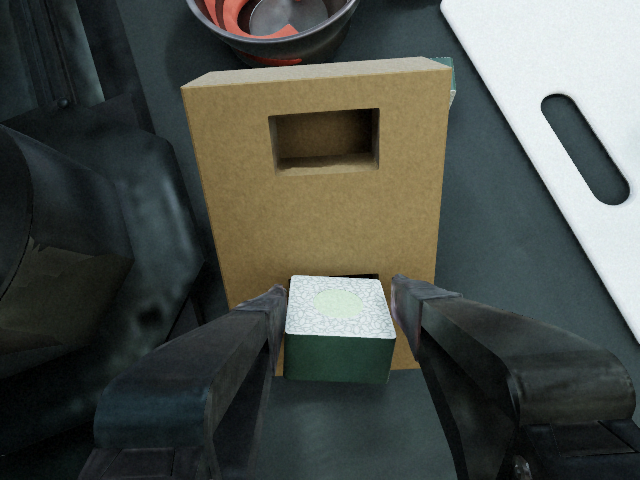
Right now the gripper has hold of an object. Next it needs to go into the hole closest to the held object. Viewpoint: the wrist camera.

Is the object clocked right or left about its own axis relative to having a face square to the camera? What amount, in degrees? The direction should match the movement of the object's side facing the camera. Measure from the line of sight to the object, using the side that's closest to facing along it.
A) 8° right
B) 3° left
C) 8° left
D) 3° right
A
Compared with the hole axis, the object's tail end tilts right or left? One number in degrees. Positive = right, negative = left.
0
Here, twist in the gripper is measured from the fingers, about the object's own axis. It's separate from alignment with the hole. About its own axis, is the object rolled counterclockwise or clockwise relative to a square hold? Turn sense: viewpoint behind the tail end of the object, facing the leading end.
clockwise
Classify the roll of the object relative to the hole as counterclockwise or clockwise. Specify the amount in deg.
8° clockwise
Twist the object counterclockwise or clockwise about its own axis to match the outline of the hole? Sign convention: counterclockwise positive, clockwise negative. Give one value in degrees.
8
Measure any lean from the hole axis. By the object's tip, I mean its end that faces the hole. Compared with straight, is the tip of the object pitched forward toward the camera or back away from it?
The tip is pitched back away from the camera.
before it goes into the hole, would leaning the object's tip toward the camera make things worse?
no
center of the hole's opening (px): [334, 297]
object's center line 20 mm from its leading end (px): [335, 328]
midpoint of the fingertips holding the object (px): [338, 288]
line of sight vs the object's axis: 34°
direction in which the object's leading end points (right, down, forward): [-0.01, -0.44, 0.90]
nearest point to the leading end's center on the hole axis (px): [334, 300]
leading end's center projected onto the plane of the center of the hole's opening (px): [333, 294]
